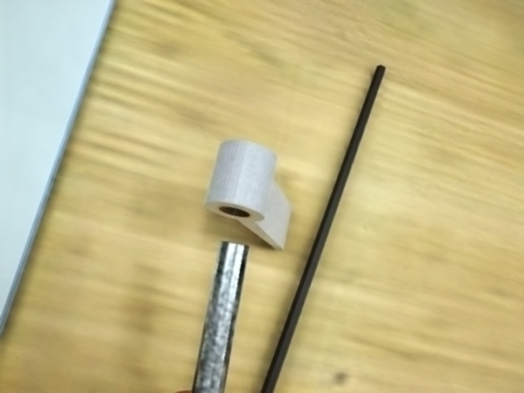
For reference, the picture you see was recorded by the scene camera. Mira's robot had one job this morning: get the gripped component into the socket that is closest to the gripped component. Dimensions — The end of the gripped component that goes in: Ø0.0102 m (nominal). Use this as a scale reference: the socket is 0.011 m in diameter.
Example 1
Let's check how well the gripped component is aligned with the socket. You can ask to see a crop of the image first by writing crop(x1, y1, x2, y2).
crop(150, 180, 340, 370)
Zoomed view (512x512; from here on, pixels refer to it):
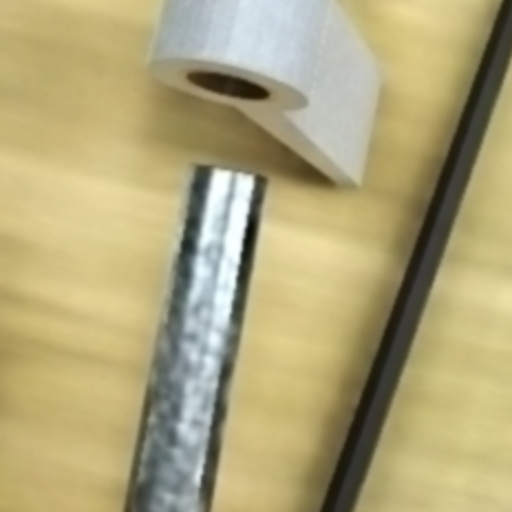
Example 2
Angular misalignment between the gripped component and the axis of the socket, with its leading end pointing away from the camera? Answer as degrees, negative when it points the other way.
-6
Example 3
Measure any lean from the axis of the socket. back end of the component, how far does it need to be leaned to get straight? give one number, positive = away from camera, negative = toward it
-6°
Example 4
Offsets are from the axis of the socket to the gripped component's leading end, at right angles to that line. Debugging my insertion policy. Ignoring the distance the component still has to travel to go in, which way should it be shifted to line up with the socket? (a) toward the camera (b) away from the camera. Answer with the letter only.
b
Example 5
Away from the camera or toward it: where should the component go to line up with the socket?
Away from it
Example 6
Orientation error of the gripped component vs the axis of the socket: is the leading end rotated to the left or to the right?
left
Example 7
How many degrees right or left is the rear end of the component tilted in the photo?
3° right.
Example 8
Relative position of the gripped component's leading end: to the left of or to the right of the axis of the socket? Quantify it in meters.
right, 0.003 m
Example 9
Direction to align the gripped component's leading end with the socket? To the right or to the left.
left
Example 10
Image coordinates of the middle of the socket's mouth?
(228, 86)
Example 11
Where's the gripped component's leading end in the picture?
(228, 170)
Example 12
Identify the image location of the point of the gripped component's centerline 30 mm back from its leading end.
(183, 421)
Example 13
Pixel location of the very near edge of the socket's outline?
(230, 75)
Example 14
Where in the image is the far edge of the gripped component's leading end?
(227, 172)
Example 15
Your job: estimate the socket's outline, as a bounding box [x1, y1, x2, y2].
[186, 71, 269, 99]
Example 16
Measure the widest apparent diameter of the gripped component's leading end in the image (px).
82 px
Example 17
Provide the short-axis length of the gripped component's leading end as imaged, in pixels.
5 px
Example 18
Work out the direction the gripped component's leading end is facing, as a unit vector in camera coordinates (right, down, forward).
[0.17, -0.97, 0.17]
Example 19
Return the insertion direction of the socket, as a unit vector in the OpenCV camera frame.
[0.21, -0.94, 0.28]
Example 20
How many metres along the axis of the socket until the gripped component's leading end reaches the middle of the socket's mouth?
0.011 m
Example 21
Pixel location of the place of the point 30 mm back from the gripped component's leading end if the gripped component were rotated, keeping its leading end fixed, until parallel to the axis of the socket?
(170, 421)
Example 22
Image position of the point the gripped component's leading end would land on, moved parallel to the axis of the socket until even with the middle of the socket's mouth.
(248, 86)
